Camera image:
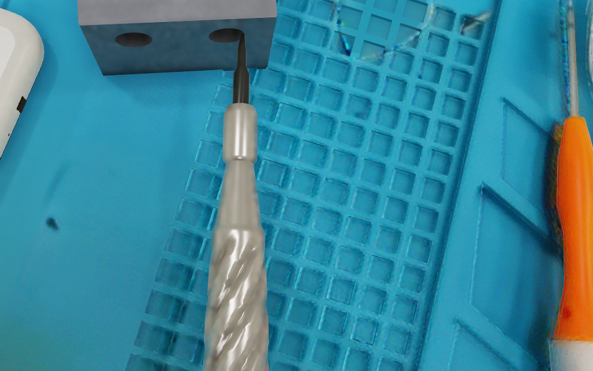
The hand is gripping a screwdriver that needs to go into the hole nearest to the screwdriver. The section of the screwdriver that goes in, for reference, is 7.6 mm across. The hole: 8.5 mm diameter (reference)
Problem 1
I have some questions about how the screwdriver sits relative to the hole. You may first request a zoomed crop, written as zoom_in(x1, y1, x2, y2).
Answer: zoom_in(150, 0, 320, 170)
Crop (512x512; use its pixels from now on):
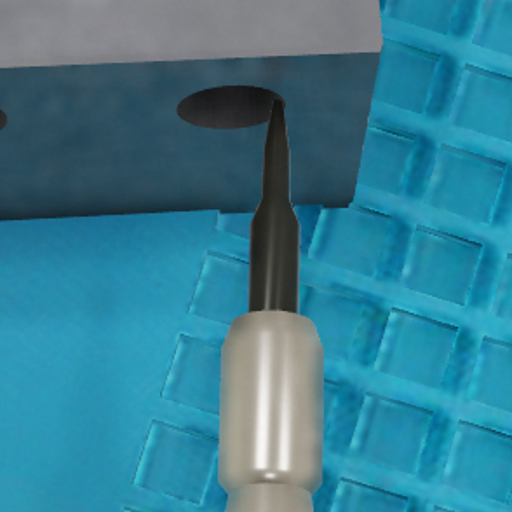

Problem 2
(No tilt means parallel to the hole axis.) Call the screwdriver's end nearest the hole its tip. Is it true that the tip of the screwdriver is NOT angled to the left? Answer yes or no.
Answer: yes

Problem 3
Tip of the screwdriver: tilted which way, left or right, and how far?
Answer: 5° to the right

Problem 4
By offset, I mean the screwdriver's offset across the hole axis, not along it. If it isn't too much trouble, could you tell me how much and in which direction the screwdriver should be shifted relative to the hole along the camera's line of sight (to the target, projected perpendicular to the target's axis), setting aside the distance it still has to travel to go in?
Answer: 3.1 mm away from the camera

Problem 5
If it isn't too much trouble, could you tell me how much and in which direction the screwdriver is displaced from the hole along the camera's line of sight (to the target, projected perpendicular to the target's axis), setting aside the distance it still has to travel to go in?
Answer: 3.1 mm toward the camera

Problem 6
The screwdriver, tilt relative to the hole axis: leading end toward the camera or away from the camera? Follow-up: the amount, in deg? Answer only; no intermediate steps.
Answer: away, 3°

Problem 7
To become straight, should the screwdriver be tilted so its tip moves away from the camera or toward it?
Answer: It should be tilted so its tip moves toward the camera.
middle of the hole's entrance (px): (231, 107)
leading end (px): (277, 102)
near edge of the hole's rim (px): (228, 85)
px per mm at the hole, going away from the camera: 5.1
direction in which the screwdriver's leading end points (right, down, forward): [0.00, -0.97, 0.24]
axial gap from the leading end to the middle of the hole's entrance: 1.1 mm
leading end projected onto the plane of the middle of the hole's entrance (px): (276, 88)
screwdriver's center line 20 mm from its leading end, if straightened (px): (298, 355)
